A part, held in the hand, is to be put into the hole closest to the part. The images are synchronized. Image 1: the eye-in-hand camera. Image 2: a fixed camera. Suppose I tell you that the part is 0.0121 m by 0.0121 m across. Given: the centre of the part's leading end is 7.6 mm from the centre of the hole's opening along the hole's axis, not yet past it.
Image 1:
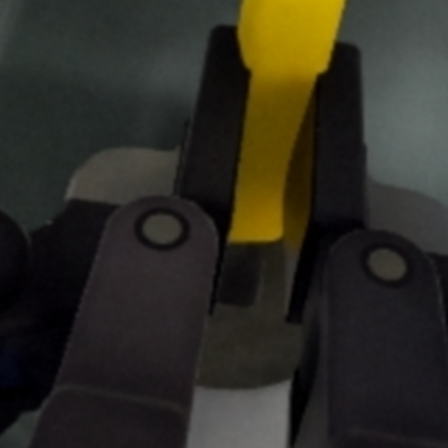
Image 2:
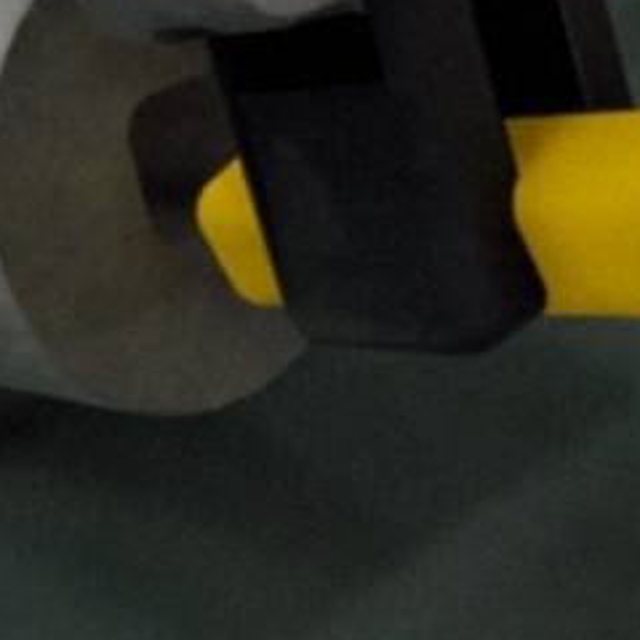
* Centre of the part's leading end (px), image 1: (245, 220)
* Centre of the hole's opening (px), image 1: (222, 269)
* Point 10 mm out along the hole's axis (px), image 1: (230, 227)
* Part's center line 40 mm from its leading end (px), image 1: (285, 31)
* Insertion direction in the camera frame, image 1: [-0.15, 0.84, 0.52]
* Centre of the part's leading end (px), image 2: (248, 219)
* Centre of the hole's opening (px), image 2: (198, 156)
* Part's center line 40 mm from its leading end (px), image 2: (610, 212)
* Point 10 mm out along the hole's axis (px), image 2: (274, 161)
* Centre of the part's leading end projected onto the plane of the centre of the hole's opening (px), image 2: (190, 214)
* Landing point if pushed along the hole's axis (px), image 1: (239, 252)
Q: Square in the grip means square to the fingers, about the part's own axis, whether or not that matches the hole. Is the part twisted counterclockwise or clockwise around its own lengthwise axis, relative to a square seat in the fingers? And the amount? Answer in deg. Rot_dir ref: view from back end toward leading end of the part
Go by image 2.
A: Counterclockwise, 14 degrees
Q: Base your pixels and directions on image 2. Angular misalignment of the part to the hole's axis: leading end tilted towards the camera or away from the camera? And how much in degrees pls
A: Away, 2 degrees
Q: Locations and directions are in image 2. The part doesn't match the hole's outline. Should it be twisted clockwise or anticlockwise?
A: clockwise
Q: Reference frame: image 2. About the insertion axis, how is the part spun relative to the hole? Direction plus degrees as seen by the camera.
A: CCW 14°
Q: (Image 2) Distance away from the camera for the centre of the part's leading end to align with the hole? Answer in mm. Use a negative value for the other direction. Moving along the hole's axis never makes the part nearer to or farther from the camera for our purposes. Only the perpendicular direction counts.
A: 0
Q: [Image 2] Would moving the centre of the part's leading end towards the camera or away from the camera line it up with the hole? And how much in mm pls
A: 0 mm
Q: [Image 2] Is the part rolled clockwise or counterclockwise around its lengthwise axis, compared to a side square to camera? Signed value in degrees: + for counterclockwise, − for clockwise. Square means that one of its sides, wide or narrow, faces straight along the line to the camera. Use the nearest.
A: 35
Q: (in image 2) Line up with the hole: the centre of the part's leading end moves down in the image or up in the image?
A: Up
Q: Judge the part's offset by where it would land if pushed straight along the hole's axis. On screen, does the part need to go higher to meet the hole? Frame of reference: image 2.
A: Yes
